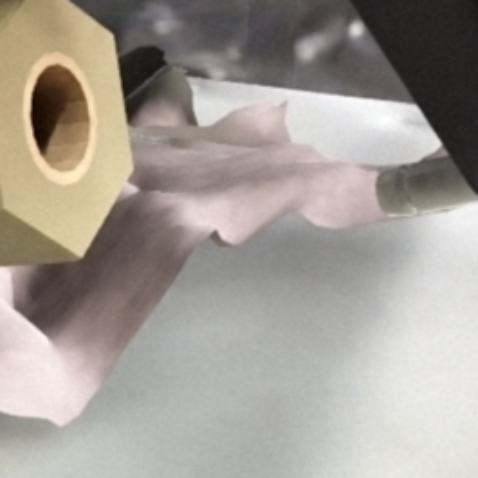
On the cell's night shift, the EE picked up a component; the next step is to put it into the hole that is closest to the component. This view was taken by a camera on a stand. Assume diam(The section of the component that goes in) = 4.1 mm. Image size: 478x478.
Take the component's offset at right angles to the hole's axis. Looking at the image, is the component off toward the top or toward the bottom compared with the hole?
It's off toward the bottom of the image.

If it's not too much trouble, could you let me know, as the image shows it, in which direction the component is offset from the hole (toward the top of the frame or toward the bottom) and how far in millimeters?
Toward the bottom of the frame, 8.7 mm

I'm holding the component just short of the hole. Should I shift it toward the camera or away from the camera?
I should shift it toward the camera.

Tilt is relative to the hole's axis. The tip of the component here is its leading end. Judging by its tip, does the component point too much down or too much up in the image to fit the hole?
down

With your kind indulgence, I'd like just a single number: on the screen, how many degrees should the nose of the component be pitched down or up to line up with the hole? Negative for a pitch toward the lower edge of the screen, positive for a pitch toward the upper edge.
+5°
